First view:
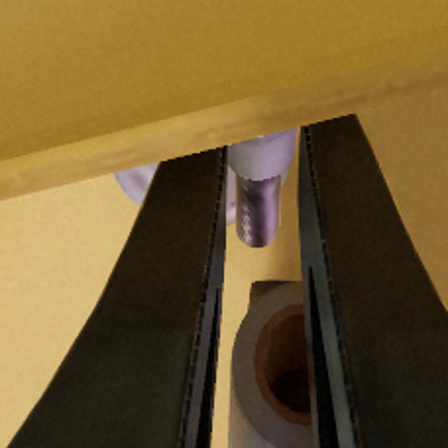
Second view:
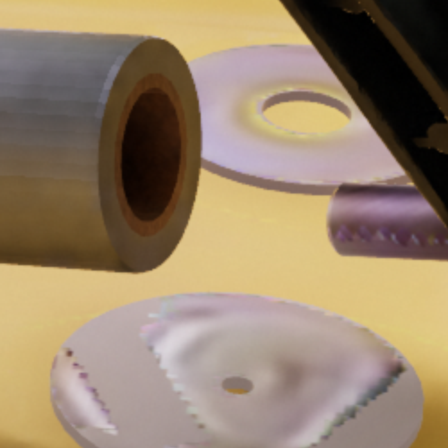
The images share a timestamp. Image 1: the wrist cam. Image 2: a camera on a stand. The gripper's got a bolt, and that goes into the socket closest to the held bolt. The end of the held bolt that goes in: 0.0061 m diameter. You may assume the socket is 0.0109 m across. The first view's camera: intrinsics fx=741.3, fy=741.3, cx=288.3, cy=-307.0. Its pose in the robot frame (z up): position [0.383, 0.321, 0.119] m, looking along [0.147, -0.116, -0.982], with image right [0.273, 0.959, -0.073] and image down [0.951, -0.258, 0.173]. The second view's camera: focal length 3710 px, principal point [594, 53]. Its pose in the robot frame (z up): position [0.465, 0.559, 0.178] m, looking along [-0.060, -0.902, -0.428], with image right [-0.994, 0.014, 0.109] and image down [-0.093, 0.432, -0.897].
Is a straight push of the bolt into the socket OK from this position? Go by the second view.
No. Shift the bolt 4.3 mm up in the image and 10.6 mm closer to the camera. Then guide it straight in.
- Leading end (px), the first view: [257, 227]
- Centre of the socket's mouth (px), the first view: [304, 360]
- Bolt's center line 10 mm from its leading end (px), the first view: [258, 177]
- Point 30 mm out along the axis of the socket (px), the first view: [319, 210]
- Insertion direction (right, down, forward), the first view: [-0.05, 0.93, 0.37]
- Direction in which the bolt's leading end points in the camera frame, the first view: [-0.03, 0.93, 0.38]
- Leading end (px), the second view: [337, 218]
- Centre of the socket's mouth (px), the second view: [151, 154]
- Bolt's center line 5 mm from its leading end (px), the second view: [393, 221]
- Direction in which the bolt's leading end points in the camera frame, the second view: [-0.95, -0.03, 0.31]
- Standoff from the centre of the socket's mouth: 12.3 mm
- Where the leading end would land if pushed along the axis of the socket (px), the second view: [203, 209]
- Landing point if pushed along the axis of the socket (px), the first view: [254, 283]
